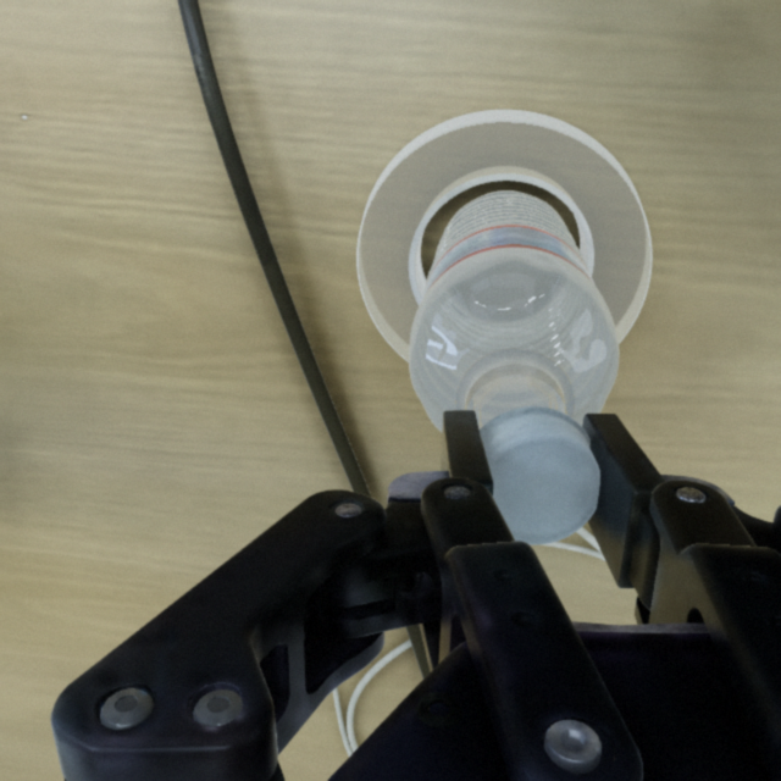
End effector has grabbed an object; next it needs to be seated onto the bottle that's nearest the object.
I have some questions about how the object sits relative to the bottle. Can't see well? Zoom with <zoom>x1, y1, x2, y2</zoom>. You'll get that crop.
<zoom>440, 360, 640, 560</zoom>
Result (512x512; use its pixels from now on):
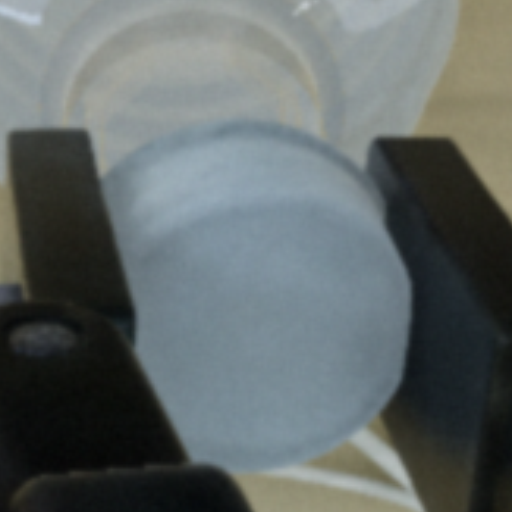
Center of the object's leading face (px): [227, 270]
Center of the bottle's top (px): [193, 160]
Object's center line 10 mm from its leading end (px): [248, 328]
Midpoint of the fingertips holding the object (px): [216, 233]
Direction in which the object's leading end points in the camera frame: [0.00, -0.38, 0.93]
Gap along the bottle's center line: 20.6 mm
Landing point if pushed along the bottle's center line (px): [218, 168]
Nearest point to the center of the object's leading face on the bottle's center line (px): [200, 261]
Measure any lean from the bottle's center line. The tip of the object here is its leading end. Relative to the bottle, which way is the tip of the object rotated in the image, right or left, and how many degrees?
Left, 7.2 degrees
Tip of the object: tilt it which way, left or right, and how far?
7.2° to the right
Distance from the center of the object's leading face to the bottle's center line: 2.5 mm
